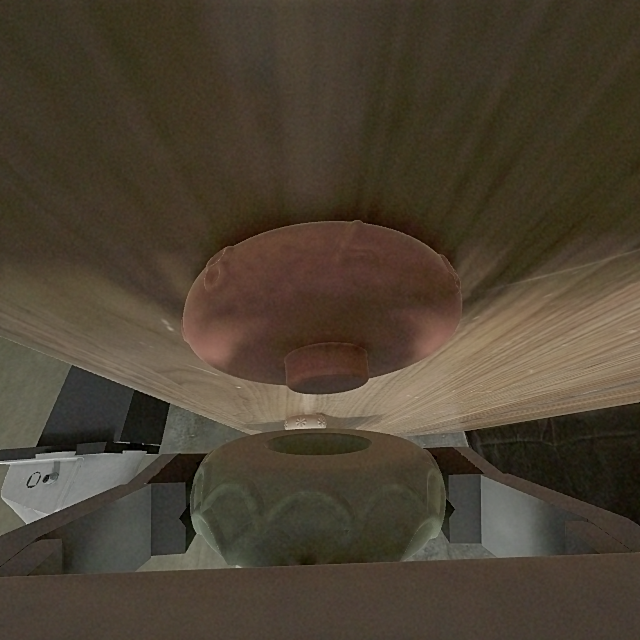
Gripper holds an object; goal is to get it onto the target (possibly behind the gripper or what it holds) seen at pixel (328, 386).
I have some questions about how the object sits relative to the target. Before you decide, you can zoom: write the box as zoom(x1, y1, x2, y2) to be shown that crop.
zoom(130, 280, 440, 590)
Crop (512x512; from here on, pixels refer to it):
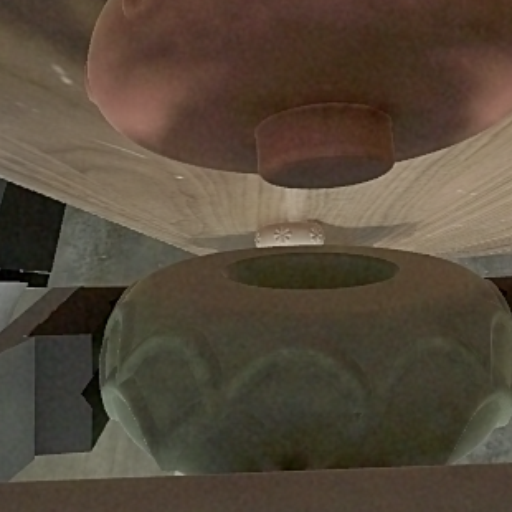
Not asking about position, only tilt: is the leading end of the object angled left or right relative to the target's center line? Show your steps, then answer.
Leading end at (311, 267)
20 mm back along its center line: (311, 395)
If it were straight, that would be at (319, 405)
The difference has a component of 7.8 px left
At about 6.03 px/mm, that's 7.8 / 6.03 = 1.3 mm
Its tail end leans asin(1.3 / 20) = 4° that way, so its leading end points right
=> right
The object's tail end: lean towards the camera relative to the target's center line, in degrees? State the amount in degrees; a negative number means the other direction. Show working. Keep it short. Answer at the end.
If it were straight, the object would be seen about 87° from end-on
It's seen about 101° from end-on
Its tail end leans 101 - 87 = 14° away from the camera, so its leading end points towards the camera
=> -14
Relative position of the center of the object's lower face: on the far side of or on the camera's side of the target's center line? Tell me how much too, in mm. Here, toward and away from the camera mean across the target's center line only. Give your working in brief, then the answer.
Leading end at (311, 267), target at (327, 175)
Gap along the axis ≈ 14.8 mm
Pushed straight on, it lands at (306, 185)
Its miss has a component of 8.5 px away from the camera
Scale that way ≈ 1.22 px/mm
Offset = 8.5 / 1.22 = 7.0 mm
=> far side, 7.0 mm
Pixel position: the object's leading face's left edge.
(142, 268)
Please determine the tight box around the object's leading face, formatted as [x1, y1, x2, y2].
[127, 242, 489, 324]
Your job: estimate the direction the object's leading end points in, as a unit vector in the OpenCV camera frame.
[-0.01, -0.96, 0.27]
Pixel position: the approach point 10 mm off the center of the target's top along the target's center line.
(332, 232)
